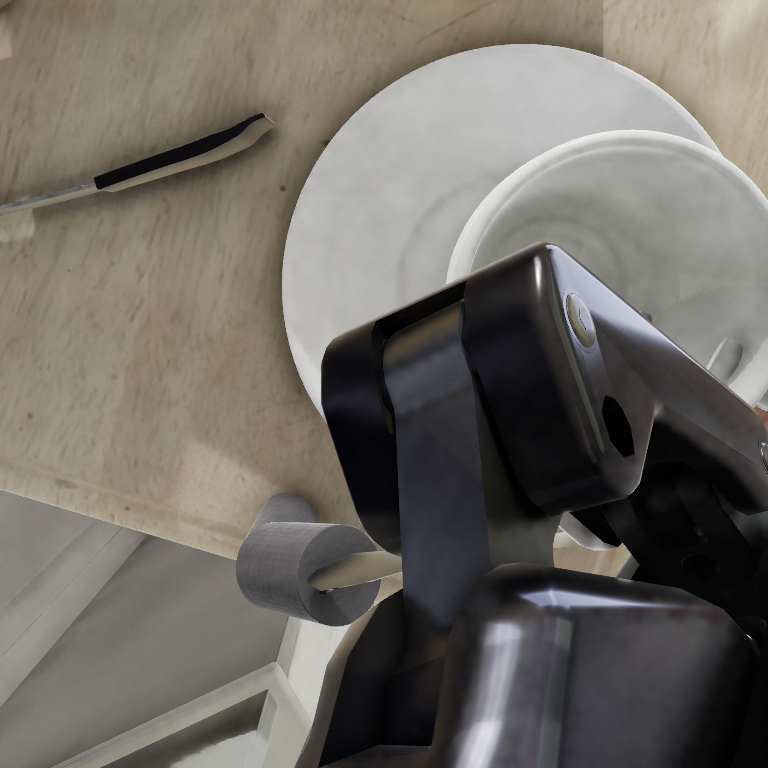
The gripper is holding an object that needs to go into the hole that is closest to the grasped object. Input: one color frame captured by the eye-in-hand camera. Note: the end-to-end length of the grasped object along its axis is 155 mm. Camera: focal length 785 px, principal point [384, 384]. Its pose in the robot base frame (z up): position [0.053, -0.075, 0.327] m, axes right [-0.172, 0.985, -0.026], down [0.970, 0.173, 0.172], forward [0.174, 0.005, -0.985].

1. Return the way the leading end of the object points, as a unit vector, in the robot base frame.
[0.49, -0.54, -0.69]
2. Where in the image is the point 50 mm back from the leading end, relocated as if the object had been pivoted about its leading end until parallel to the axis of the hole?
[403, 589]
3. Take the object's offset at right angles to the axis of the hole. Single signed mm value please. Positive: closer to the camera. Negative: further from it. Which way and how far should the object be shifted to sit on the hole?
-12.2
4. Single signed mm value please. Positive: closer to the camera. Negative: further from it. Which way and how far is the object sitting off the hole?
12.2
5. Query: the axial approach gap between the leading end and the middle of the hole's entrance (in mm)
3.4 mm
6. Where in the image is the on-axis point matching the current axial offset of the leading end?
[346, 575]
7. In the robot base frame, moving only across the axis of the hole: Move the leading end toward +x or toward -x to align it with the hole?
+x
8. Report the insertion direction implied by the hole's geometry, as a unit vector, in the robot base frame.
[0.36, -0.53, -0.77]
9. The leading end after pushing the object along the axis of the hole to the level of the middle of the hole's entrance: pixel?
[309, 574]
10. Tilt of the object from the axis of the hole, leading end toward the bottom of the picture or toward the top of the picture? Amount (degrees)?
Down, 9°
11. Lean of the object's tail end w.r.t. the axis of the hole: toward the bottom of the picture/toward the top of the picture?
Up
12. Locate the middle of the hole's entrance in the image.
[341, 575]
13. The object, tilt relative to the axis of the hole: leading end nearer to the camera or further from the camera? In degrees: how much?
Nearer, 1°
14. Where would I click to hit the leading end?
[314, 575]
